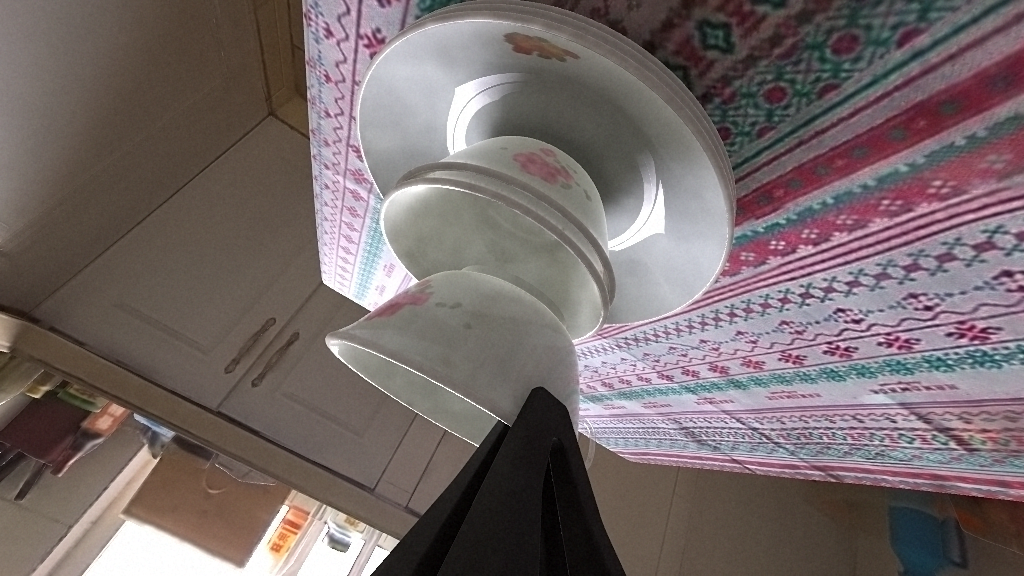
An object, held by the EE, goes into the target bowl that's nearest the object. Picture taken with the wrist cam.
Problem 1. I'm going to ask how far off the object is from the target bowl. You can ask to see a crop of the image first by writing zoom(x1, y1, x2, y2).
zoom(150, 0, 710, 560)
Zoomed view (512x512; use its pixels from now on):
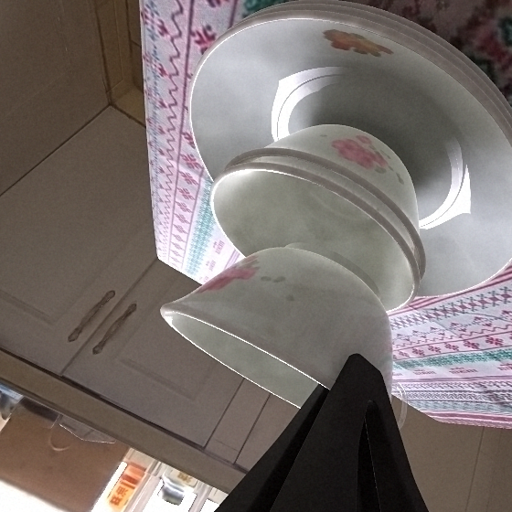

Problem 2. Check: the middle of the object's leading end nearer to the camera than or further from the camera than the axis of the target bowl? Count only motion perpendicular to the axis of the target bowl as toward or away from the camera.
further

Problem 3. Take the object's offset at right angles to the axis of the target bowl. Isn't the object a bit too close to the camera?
No

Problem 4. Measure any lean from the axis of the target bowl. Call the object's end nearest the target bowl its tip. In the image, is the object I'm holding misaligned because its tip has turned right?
Yes

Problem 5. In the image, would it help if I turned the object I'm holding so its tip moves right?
No

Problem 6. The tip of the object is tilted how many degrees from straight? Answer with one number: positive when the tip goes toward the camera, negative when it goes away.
+2°

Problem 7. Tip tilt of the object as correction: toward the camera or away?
As correction, the tip should be tilted 2° away from the camera.
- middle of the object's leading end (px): (329, 278)
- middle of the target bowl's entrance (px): (308, 254)
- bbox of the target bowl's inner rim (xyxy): [213, 171, 410, 310]
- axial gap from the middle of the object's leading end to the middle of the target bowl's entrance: 4.1 mm
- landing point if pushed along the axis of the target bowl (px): (332, 271)
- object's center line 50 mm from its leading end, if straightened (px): (282, 373)
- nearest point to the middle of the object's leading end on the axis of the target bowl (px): (304, 260)
